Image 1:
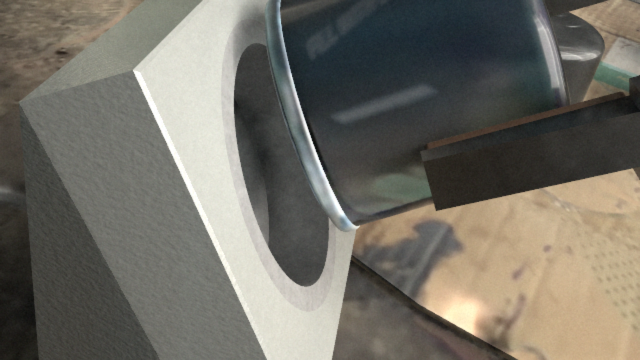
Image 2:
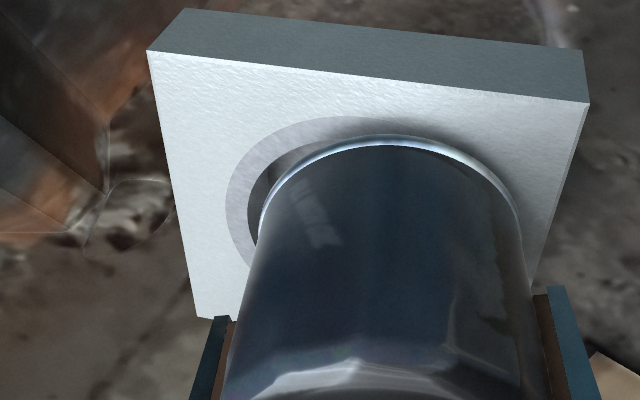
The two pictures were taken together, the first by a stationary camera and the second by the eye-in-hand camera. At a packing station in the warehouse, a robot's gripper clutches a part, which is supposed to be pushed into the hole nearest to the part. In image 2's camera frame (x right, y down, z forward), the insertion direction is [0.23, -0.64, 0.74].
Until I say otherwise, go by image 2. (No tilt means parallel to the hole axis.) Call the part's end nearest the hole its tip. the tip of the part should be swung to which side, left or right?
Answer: right
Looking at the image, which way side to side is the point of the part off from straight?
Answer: Left
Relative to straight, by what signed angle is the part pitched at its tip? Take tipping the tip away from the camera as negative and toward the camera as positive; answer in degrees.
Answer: -3°
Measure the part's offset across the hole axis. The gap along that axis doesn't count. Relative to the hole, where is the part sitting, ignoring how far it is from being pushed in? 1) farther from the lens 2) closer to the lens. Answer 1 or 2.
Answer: 2
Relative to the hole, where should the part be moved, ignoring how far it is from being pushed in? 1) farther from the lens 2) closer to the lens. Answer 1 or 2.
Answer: 1
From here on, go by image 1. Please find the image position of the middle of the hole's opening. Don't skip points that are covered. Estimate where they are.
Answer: [287, 164]
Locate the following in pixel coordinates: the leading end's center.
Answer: [306, 117]
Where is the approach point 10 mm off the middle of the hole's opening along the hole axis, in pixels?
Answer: [321, 156]
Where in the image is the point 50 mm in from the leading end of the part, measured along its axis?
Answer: [481, 60]
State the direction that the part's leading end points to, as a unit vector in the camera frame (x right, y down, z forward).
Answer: [-0.94, 0.29, 0.18]
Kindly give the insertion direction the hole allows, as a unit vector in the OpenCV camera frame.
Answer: [-0.94, 0.20, 0.28]
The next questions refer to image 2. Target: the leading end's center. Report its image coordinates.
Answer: [387, 237]
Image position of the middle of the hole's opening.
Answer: [362, 238]
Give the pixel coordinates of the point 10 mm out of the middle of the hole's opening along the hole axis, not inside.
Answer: [355, 263]
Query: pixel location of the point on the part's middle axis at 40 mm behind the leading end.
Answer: [383, 361]
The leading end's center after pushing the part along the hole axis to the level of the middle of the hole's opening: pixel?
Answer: [391, 218]
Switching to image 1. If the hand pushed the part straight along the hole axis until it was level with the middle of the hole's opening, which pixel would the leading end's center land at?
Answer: [282, 123]
